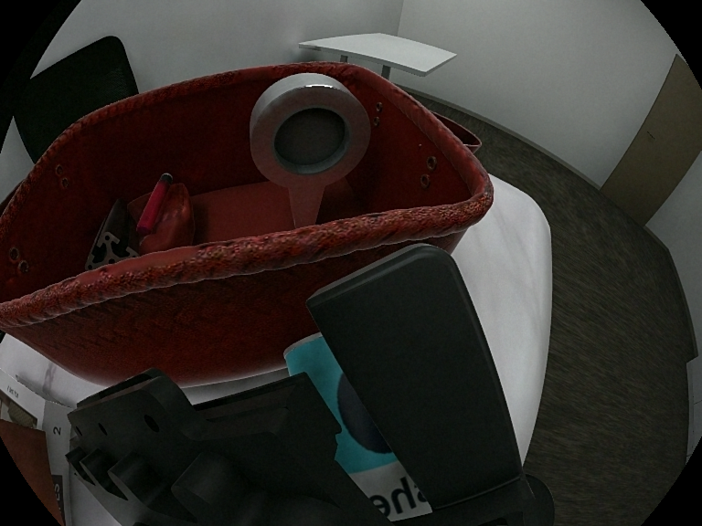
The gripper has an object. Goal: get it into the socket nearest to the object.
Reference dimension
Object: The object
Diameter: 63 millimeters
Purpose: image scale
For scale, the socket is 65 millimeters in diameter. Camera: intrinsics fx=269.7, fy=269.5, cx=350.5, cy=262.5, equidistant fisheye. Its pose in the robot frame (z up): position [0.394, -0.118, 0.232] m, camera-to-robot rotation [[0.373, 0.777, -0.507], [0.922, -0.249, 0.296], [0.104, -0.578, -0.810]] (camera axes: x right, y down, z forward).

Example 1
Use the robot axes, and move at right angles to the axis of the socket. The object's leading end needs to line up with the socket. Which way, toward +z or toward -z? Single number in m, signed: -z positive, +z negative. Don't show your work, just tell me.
-0.026
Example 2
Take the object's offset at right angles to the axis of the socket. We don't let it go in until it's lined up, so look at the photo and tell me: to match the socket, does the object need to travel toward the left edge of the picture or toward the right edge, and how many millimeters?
Toward the right edge, 25 mm
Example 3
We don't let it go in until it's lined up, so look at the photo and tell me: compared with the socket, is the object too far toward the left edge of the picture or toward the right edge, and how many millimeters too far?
Toward the left edge, 25 mm
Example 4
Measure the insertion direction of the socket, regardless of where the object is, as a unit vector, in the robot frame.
[-1.00, 0.08, 0.00]
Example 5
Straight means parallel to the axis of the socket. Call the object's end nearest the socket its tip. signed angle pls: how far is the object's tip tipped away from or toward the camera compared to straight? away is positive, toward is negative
-5.1°
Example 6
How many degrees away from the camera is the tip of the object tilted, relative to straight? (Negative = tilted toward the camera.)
-5.1°
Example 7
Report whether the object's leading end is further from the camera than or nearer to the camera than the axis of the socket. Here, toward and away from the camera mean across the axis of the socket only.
further
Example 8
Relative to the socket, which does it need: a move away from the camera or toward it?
toward
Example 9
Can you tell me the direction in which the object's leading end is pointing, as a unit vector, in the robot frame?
[-0.99, 0.06, 0.09]
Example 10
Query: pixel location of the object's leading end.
[339, 340]
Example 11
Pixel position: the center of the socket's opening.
[312, 142]
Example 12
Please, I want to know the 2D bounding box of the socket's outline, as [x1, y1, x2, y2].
[274, 107, 349, 173]
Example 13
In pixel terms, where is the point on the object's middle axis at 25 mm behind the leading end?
[353, 383]
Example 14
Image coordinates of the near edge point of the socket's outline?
[303, 109]
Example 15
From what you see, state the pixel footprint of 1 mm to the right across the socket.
1.2
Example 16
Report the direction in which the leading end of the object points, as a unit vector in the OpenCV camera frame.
[-0.30, -0.84, 0.45]
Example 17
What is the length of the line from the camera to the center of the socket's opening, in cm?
23.6 cm
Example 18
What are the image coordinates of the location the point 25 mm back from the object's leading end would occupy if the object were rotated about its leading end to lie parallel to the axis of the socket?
[353, 383]
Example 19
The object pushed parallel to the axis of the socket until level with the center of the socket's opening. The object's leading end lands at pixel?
[290, 169]
